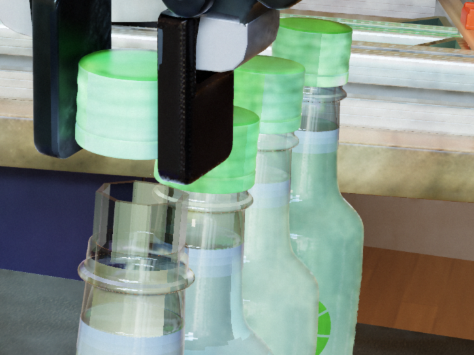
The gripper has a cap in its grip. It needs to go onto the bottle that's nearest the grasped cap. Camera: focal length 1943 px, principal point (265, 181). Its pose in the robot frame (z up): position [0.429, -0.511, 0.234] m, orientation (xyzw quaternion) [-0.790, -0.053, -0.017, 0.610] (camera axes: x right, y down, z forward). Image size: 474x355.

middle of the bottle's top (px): (142, 193)
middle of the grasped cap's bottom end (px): (134, 141)
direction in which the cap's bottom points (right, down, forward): [-0.06, 0.95, 0.32]
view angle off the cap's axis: 72.4°
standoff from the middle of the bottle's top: 11.0 mm
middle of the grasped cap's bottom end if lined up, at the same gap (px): (146, 144)
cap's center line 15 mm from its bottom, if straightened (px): (139, 74)
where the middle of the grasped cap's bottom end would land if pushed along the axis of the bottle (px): (130, 190)
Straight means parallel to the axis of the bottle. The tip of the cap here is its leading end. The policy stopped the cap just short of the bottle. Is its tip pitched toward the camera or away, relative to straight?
Its tip is pitched away from the camera.
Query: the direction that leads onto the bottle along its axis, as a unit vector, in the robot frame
[0.00, 0.00, -1.00]
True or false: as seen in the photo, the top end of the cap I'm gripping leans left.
True
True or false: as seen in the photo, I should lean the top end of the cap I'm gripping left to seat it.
False
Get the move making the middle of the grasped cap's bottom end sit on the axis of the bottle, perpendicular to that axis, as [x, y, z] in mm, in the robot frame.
[2.8, -1.0, 0.0]
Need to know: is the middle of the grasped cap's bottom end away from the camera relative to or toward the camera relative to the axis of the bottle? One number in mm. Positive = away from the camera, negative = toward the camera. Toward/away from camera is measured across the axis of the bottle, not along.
1.3
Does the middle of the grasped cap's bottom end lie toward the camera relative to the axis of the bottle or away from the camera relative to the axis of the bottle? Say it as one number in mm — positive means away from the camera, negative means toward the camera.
1.3
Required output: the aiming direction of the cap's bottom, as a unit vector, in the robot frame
[0.02, 0.07, -1.00]
